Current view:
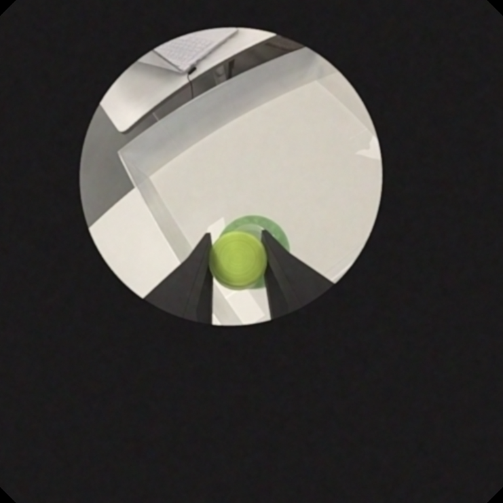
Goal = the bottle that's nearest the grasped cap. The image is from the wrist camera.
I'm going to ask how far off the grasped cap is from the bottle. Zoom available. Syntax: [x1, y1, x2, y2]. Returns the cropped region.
[170, 200, 290, 320]
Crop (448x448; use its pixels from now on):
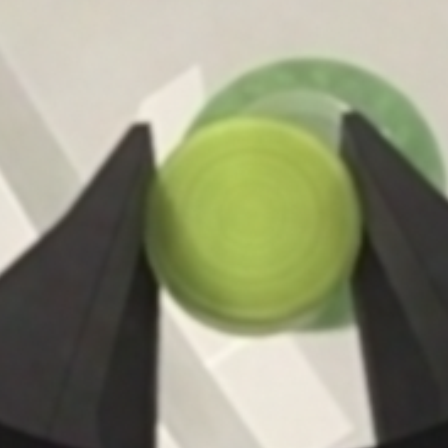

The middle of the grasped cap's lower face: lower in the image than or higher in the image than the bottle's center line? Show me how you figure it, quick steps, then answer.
Lower end at (253, 235), bottle at (291, 163)
Gap along the axis ≈ 19.3 mm
Pushed straight on, it lands at (267, 243)
Its miss has a component of 79.8 px toward the bottom of the picture
Scale that way ≈ 5.9 px/mm
Offset = 79.8 / 5.9 = 13.5 mm
So: Lower

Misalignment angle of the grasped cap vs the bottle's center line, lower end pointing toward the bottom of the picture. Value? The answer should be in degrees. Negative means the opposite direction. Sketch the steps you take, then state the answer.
Lower end at (253, 235)
10 mm back along its center line: (252, 218)
If it were straight, that would be at (244, 231)
The difference has a component of 13.1 px toward the top of the picture
At about 7.37 px/mm, that's 13.1 / 7.37 = 1.8 mm
Its top leans asin(1.8 / 10) = 10° that way, so its lower end points toward the bottom of the picture
So: 10

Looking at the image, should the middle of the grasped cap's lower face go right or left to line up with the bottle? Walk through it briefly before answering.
Lower end at (253, 235), bottle at (291, 163)
Gap along the axis ≈ 19.3 mm
Pushed straight on, it lands at (267, 243)
Its miss has a component of 24.1 px left
Scale that way ≈ 5.94 px/mm
Offset = 24.1 / 5.94 = 4.1 mm
So: Right

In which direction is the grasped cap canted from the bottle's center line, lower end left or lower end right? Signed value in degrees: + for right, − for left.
-6

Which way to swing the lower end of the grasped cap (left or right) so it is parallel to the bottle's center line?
Right

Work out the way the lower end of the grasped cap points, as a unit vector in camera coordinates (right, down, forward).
[-0.04, 0.29, 0.96]

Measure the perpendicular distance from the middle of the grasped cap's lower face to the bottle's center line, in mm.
14.1 mm

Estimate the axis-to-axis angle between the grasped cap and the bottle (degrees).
12°
